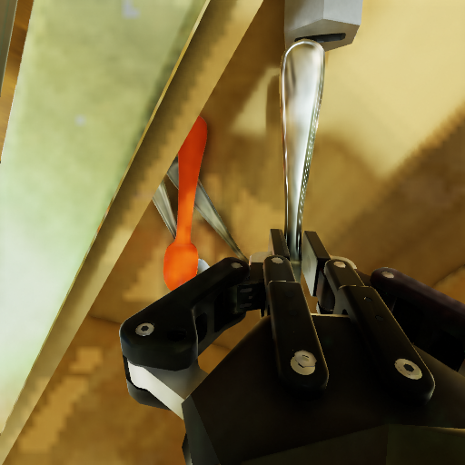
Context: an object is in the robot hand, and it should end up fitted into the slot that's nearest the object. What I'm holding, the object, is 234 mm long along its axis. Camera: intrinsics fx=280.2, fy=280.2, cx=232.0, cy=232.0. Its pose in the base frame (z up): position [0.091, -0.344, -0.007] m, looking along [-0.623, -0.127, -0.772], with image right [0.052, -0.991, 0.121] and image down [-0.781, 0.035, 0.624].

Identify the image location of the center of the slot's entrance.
(319, 38)

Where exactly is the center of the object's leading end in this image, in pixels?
(304, 41)

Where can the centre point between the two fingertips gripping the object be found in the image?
(290, 244)

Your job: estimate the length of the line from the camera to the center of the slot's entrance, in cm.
18.4 cm

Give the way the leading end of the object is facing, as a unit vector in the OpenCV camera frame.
[0.01, -0.98, -0.22]

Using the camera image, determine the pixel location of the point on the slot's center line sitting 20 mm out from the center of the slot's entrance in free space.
(317, 80)

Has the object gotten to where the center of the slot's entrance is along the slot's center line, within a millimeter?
no

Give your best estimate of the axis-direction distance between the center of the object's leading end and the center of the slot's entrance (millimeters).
3.2 mm

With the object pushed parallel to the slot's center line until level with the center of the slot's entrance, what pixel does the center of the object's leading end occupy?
(304, 34)

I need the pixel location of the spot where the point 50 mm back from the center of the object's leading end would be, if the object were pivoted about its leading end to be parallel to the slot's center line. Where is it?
(299, 143)

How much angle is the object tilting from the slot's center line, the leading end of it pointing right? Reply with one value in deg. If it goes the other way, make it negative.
1

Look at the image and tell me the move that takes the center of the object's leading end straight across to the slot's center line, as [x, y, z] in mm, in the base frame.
[-1.8, -10.0, -3.6]

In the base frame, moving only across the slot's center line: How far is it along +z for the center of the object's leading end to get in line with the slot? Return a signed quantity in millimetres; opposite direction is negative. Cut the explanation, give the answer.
-3.6

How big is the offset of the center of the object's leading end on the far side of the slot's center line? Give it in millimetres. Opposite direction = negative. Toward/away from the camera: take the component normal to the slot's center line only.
-7.5

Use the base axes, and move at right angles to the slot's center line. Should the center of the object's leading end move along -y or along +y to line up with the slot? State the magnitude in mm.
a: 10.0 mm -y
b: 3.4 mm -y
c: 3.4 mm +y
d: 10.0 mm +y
a

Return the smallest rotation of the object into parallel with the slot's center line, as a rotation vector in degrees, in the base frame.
[0, 0, 1]

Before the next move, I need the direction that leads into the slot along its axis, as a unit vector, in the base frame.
[0.90, 0.00, -0.45]

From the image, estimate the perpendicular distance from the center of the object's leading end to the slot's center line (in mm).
10.8 mm
